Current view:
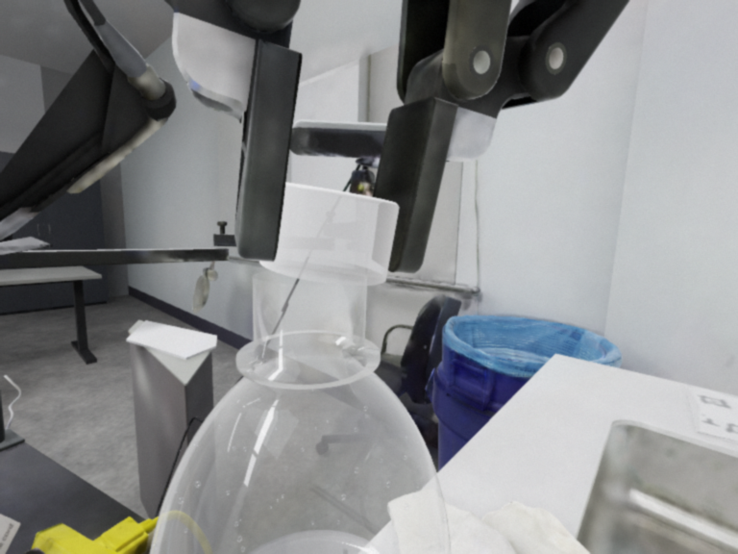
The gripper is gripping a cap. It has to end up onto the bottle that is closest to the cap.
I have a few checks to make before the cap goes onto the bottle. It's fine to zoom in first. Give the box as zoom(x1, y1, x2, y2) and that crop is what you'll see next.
zoom(100, 130, 440, 470)
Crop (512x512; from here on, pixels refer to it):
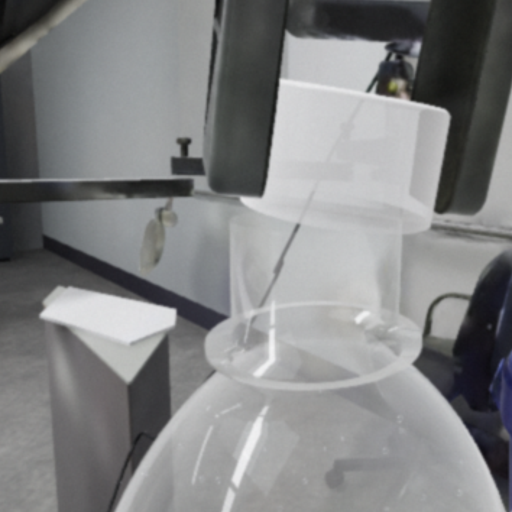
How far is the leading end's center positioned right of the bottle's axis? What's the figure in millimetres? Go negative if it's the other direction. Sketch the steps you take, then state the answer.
Leading end at (338, 208), bottle at (317, 329)
Gap along the axis ≈ 18.8 mm
Pushed straight on, it lands at (336, 323)
Its miss has a component of 19.3 px right
Scale that way ≈ 6.33 px/mm
Offset = 19.3 / 6.33 = 3.0 mm
Answer: +3.0
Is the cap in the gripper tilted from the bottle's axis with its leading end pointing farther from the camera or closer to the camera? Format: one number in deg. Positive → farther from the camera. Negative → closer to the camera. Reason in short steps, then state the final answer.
If it were straight, the cap would be seen about 83° from end-on
It's seen about 79° from end-on
Its upper end leans 83 - 79 = 4° closer to the camera, so its leading end points farther from the camera
Answer: +4
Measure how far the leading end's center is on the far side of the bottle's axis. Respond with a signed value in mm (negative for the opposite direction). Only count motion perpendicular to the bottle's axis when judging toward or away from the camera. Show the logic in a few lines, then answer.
Leading end at (338, 208), bottle at (317, 329)
Gap along the axis ≈ 18.8 mm
Pushed straight on, it lands at (336, 323)
Its miss has a component of 5.5 px farther from the camera
Scale that way ≈ 2.14 px/mm
Offset = 5.5 / 2.14 = 2.6 mm
Answer: +2.6
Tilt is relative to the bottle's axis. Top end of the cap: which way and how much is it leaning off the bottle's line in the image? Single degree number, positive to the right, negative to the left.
7°
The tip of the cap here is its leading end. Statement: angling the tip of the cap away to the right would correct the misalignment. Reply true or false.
true
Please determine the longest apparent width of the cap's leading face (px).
192 px
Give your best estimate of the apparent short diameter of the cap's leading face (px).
36 px
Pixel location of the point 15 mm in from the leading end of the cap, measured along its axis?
(352, 113)
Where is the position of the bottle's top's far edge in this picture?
(319, 298)
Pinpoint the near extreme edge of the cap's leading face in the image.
(339, 230)
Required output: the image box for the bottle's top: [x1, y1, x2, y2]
[204, 298, 422, 375]
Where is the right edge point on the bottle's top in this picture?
(421, 327)
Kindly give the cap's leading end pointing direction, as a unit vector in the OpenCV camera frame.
[-0.17, 0.97, 0.19]
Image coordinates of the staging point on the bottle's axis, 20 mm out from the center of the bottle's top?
(318, 202)
